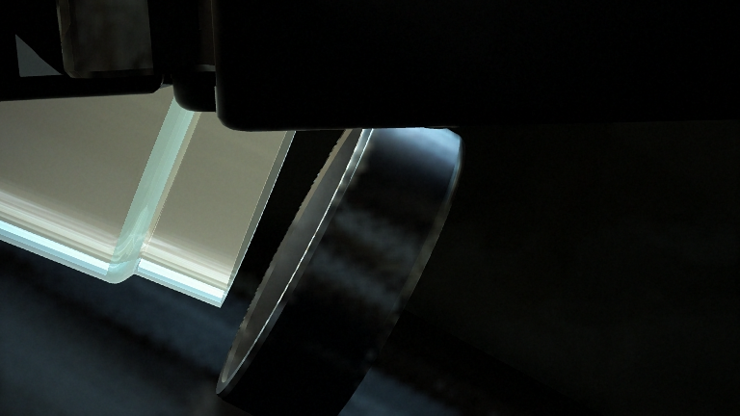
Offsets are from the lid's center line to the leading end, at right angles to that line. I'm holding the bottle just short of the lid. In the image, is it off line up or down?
up
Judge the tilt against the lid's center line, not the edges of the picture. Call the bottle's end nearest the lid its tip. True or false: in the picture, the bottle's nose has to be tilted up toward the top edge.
False
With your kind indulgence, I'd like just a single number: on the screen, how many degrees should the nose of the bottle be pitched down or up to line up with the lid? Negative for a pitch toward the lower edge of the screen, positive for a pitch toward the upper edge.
-6°
